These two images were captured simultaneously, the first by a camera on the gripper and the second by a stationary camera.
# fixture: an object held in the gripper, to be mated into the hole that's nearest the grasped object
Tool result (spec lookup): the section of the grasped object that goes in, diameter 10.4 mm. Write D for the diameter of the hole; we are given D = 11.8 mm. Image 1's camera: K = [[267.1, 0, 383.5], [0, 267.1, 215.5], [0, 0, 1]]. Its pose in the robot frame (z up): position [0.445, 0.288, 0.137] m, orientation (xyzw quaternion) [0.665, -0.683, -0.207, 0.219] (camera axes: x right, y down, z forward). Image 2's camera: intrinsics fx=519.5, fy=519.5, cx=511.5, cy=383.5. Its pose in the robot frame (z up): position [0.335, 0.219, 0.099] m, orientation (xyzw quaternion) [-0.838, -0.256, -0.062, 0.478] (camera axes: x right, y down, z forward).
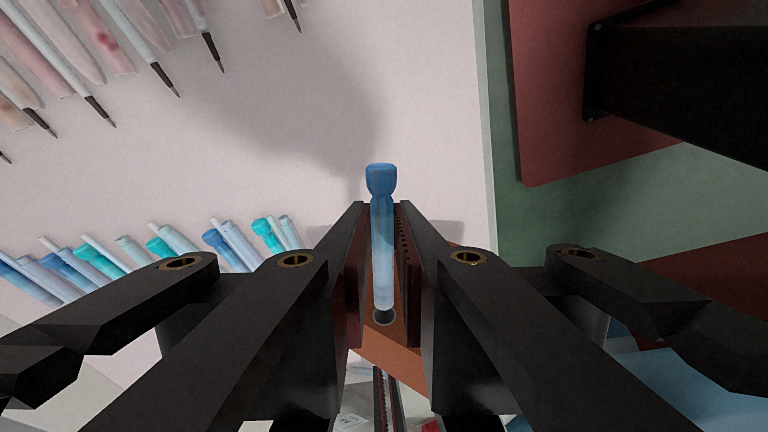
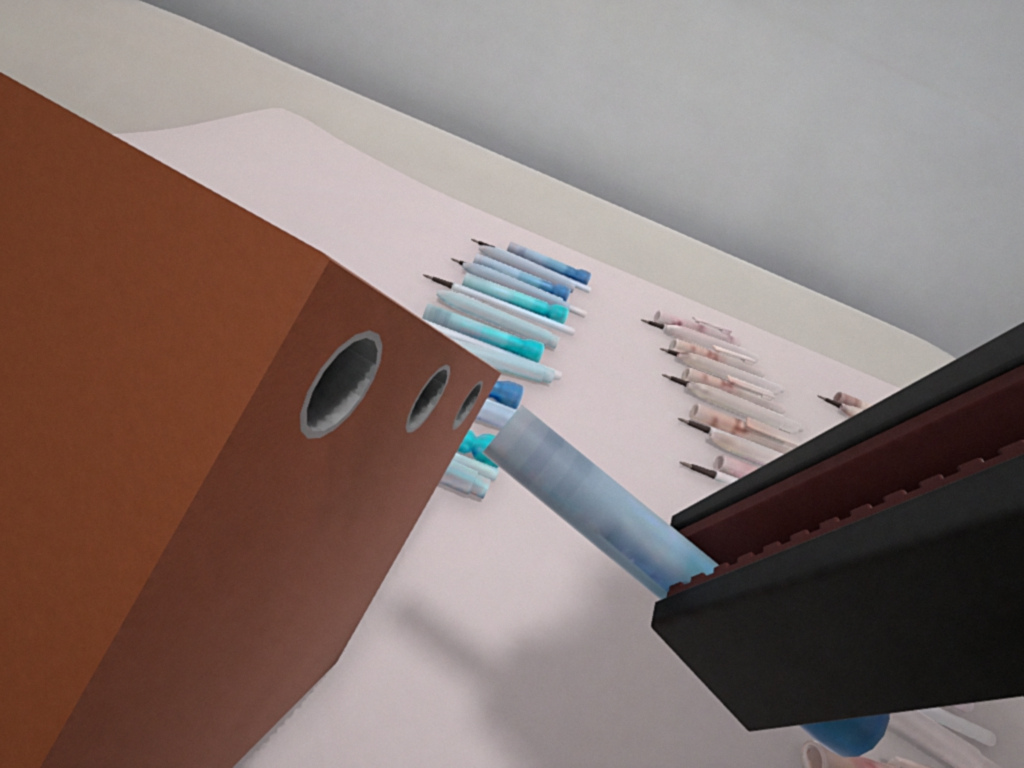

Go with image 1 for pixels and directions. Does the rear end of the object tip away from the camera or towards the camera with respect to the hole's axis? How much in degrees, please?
away, 11°
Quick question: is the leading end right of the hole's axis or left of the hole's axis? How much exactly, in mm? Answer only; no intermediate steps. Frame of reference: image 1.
0.0 mm
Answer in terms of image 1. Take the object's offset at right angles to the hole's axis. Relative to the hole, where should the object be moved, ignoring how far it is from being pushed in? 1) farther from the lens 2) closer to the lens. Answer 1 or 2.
1
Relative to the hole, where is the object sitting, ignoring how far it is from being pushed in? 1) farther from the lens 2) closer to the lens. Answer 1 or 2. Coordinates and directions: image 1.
2
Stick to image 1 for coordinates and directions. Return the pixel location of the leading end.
(383, 303)
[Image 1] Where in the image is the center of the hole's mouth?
(384, 314)
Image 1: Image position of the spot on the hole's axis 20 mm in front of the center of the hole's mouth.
(383, 292)
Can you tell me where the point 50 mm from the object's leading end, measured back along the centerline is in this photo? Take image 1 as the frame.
(382, 218)
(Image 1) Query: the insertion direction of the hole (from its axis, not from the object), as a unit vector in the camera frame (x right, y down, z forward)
[0.02, 0.82, 0.57]
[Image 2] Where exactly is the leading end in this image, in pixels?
(502, 428)
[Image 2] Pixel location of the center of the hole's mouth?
(428, 398)
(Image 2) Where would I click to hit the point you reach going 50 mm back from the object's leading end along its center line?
(735, 619)
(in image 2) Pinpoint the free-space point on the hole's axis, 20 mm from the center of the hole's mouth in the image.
(527, 456)
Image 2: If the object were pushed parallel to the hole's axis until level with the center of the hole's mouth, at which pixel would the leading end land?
(432, 387)
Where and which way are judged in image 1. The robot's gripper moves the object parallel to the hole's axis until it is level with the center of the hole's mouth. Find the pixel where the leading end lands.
(384, 318)
